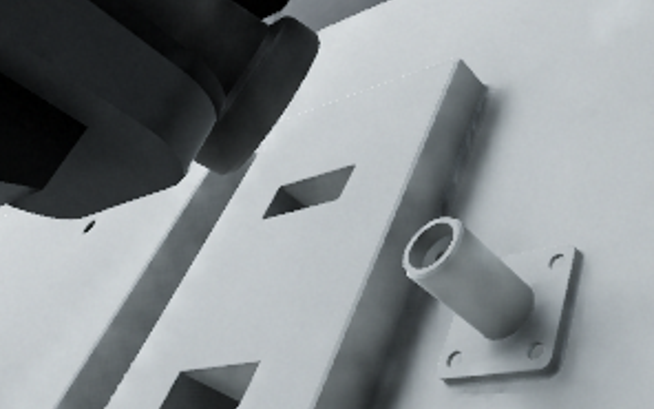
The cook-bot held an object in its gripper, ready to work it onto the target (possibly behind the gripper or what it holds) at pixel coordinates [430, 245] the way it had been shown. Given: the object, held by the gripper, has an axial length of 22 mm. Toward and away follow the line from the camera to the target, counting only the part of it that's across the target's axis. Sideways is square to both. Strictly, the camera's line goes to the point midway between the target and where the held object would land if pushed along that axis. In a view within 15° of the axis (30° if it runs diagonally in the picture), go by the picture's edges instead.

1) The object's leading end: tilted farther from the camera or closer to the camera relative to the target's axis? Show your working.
If it were straight, the object would be seen about 72° from end-on
It's seen about 83° from end-on
Its rear end leans 83 - 72 = 11° farther from the camera, so its leading end points closer to the camera
Answer: Closer
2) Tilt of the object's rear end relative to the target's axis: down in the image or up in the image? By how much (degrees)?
Down, 11°
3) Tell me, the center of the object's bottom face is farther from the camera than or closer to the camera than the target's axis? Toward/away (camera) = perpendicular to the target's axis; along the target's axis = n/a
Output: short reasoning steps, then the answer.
Leading end at (274, 106), target at (430, 245)
Gap along the axis ≈ 23.7 mm
Pushed straight on, it lands at (445, 253)
Its miss has a component of 16.7 px closer to the camera
Scale that way ≈ 5.12 px/mm
Offset = 16.7 / 5.12 = 3.3 mm
Answer: Closer
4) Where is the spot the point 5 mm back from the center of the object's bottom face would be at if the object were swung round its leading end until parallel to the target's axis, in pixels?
(226, 64)
